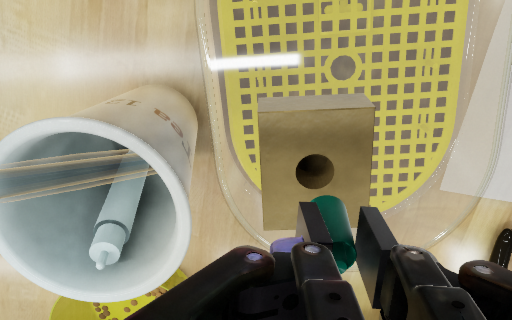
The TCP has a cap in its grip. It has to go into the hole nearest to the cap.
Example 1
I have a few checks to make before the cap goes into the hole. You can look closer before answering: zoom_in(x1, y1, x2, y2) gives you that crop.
zoom_in(240, 140, 400, 300)
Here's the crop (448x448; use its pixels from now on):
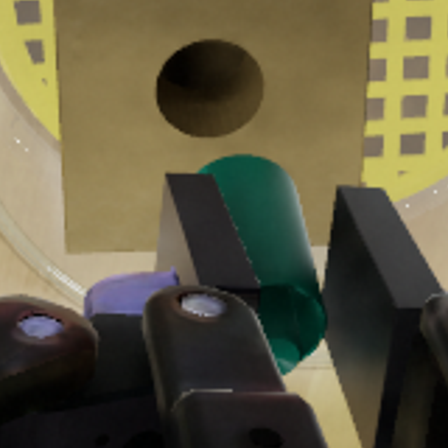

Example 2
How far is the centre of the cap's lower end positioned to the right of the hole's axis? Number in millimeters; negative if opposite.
0

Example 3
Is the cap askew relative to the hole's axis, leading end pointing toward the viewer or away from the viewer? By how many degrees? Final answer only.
toward, 3.9 degrees

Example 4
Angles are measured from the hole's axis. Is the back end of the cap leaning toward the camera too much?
No

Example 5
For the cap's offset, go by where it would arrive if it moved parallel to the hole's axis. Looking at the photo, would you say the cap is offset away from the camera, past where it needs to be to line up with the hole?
Yes

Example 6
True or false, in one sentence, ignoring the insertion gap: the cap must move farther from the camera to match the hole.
False, it must not move farther from the camera.

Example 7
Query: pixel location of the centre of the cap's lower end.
(238, 203)

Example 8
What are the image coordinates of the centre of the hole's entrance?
(209, 89)

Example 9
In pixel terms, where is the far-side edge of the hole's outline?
(221, 136)

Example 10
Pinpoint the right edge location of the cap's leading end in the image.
(296, 190)

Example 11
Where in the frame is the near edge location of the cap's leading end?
(226, 155)

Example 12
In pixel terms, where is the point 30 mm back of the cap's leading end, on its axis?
(267, 327)

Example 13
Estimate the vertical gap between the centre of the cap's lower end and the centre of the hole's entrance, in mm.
28 mm

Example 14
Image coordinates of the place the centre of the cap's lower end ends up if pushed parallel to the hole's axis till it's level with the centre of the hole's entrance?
(218, 124)

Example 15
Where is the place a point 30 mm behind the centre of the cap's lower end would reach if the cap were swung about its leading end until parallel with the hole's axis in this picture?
(267, 315)
